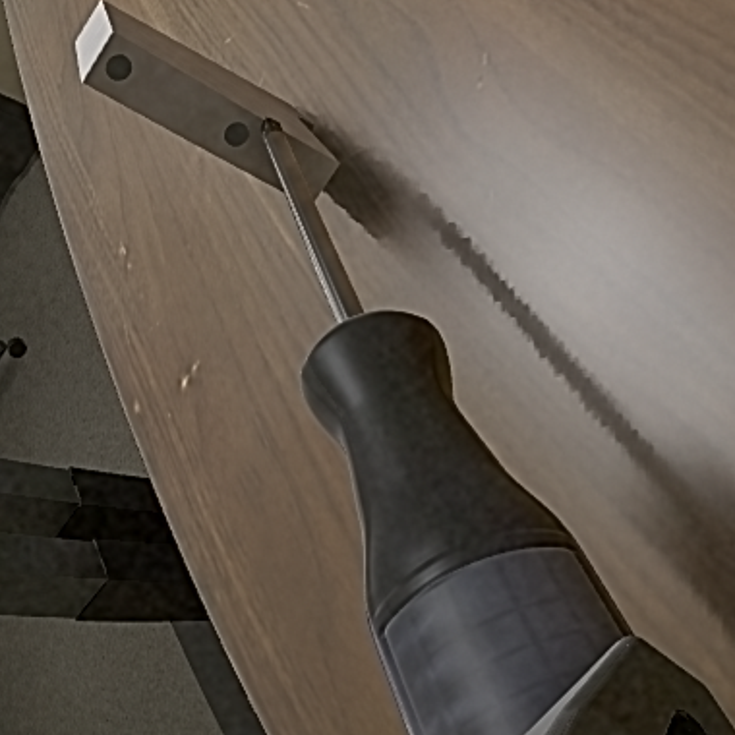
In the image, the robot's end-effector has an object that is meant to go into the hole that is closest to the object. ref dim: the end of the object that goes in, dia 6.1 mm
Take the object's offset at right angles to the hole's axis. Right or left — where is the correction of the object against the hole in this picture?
Left

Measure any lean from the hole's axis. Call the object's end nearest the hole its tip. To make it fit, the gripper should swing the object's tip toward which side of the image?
Left

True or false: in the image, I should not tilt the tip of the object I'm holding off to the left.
False

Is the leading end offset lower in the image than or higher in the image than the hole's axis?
higher

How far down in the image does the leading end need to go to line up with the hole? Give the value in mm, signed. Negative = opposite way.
3.4

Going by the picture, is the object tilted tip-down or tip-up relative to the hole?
tip-up

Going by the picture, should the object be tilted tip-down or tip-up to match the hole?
tip-down
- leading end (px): (266, 119)
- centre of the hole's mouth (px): (236, 134)
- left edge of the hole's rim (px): (224, 136)
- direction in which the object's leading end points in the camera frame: [-0.33, -0.50, 0.80]
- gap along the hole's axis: 0.4 mm
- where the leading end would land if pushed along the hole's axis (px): (266, 118)
